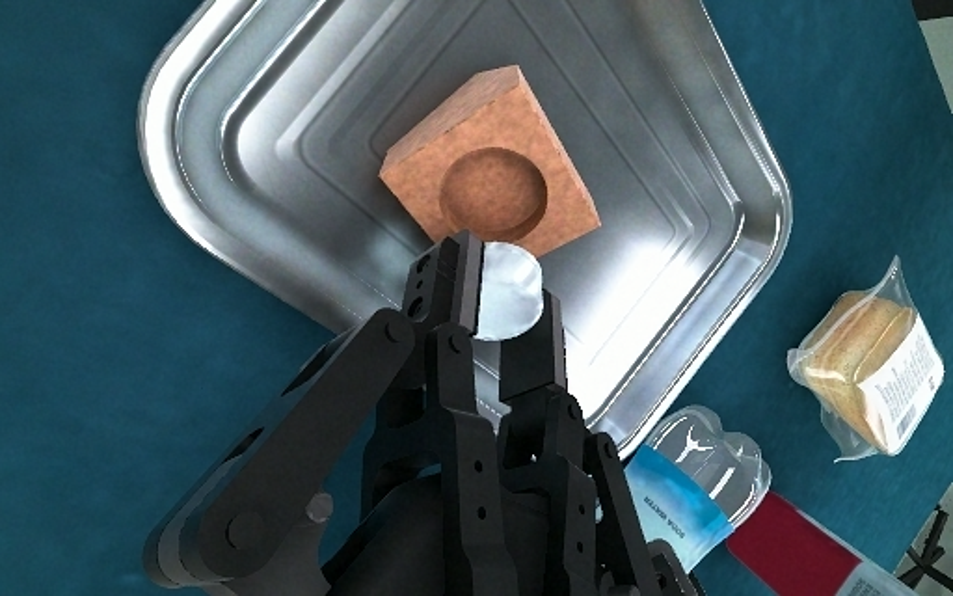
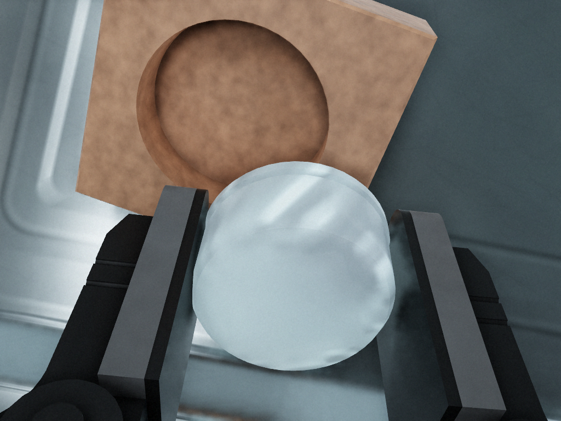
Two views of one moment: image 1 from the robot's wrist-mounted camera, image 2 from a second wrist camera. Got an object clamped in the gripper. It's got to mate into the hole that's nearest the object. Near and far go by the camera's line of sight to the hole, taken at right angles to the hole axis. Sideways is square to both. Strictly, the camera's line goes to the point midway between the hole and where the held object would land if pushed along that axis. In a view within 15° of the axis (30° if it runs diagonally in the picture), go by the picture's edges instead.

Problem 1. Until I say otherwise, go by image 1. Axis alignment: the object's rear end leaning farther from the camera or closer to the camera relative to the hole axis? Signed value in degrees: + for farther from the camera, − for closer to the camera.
9.4

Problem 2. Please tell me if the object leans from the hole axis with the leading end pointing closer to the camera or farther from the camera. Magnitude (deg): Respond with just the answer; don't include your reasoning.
Closer, 9.4 deg
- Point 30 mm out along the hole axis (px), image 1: x=493, y=249
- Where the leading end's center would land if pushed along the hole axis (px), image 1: x=493, y=253
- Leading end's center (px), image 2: x=295, y=239
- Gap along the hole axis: 13.9 mm
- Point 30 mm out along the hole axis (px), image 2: x=184, y=189

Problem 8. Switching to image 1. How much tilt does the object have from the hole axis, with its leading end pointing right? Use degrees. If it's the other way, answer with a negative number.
-0.8
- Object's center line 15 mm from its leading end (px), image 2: x=295, y=298
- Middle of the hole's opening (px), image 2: x=230, y=121
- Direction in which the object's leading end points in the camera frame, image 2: [0.02, -0.56, 0.83]
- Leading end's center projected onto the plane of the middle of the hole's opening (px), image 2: x=302, y=203
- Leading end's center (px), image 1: x=493, y=275

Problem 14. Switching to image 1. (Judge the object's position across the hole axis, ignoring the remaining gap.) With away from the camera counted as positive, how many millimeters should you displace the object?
-21.4 mm

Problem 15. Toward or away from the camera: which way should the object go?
Toward the camera
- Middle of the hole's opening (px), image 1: x=492, y=199
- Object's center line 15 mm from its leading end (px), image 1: x=494, y=309

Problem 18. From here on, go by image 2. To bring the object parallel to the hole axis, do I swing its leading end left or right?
Right

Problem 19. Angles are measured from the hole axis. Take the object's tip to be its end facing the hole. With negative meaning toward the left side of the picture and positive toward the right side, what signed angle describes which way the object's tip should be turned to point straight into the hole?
+8.6°
